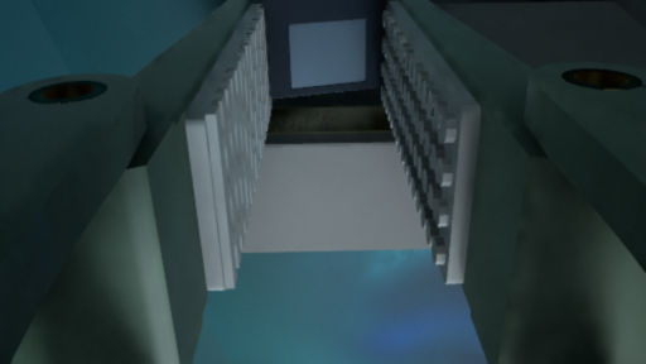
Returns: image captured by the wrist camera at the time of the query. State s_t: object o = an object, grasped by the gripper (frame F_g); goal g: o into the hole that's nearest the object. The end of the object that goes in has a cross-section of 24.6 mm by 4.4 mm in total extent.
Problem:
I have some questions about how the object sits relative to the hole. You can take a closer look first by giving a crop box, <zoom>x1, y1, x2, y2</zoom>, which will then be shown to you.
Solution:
<zoom>200, 0, 430, 230</zoom>
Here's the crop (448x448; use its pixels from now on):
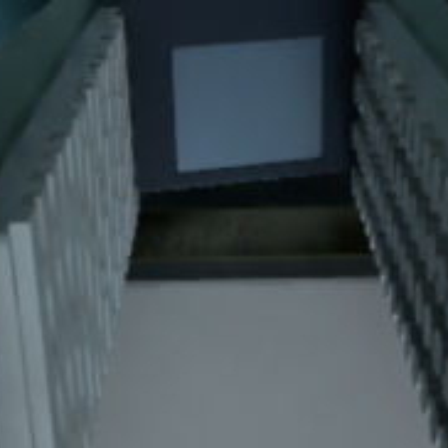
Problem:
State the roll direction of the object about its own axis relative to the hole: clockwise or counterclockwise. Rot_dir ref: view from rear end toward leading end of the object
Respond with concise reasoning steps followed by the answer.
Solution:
Across its leading end, its midline runs from (134, 187) to (351, 163)
Matched to the hole, that would run from (132, 178) to (357, 172)
So it's rolled about 15° counterclockwise
So: counterclockwise
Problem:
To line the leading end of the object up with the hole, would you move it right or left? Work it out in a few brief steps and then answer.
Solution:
Leading end at (245, 175), hole at (251, 231)
Gap along the axis ≈ 7.4 mm
Pushed straight in, it lands at (245, 233)
Its miss has a component of 6.0 px left
Scale that way ≈ 8.83 px/mm
Offset = 6.0 / 8.83 = 0.7 mm
So: right
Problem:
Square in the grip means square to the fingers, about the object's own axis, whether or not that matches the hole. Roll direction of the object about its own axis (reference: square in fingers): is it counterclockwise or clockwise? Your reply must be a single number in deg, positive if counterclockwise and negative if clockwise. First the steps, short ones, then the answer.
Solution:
Across its leading end, its midline runs from (134, 187) to (351, 163)
Square in the fingers, that would run from (132, 177) to (358, 172)
So it's rolled about 15° counterclockwise
So: +15
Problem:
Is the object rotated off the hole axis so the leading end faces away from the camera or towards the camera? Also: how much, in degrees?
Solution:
towards, 11°
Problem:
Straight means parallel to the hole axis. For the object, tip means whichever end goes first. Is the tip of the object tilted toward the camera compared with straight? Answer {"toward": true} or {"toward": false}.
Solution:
{"toward": true}
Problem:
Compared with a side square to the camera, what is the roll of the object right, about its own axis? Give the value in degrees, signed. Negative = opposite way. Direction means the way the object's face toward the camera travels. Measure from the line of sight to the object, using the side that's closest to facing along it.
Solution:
+16
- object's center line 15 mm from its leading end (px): (242, 34)
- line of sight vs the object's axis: 73°
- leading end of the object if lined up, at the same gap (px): (251, 173)
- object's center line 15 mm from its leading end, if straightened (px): (244, 43)
